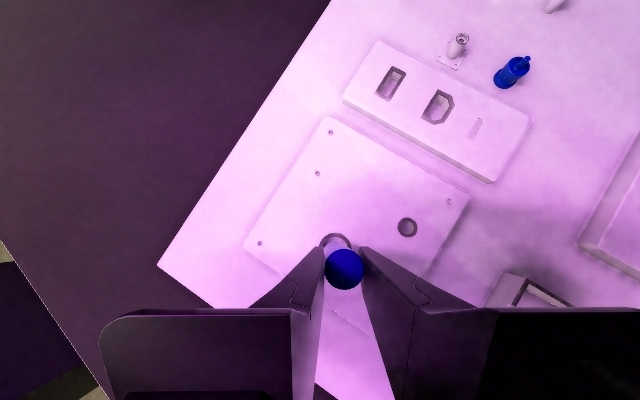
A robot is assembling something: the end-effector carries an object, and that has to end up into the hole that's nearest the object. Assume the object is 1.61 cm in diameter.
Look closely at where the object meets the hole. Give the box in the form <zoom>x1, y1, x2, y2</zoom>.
<zoom>280, 220, 380, 320</zoom>
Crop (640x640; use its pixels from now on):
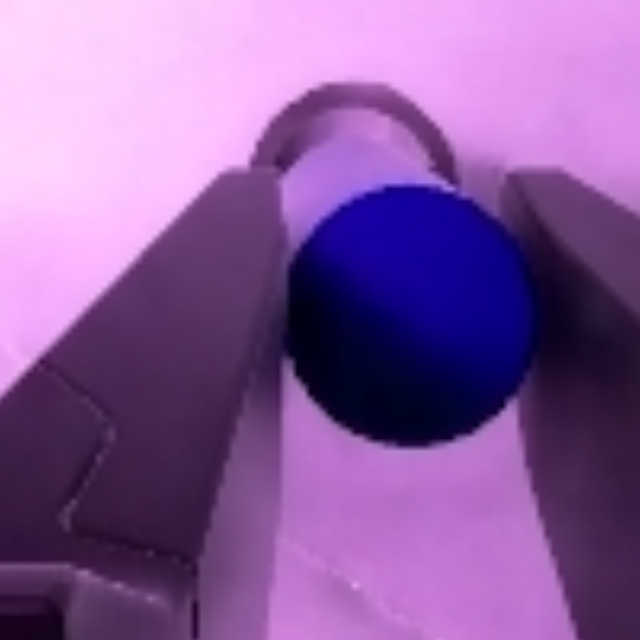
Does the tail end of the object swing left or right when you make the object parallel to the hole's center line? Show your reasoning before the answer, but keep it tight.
Leading end at (356, 222)
30 mm back along its center line: (384, 270)
If it were straight, that would be at (350, 272)
The difference has a component of 34.5 px right
At about 13.46 px/mm, that's 34.5 / 13.46 = 2.6 mm
Its tail end leans asin(2.6 / 30) = 5° that way, so its leading end points left
=> left
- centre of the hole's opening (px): (352, 191)
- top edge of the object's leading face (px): (355, 136)
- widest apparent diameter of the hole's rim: 170 px
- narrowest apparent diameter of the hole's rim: 163 px
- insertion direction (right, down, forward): [0.08, 0.11, 0.99]
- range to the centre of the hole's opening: 16.0 cm
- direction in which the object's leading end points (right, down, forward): [-0.01, 0.11, 0.99]
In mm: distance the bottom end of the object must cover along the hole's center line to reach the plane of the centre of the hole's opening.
Unclear when looking along the axis: probably 7 to 25 mm. A side view would settle it.
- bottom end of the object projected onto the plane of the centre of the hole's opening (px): (358, 207)
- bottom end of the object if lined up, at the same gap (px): (350, 205)
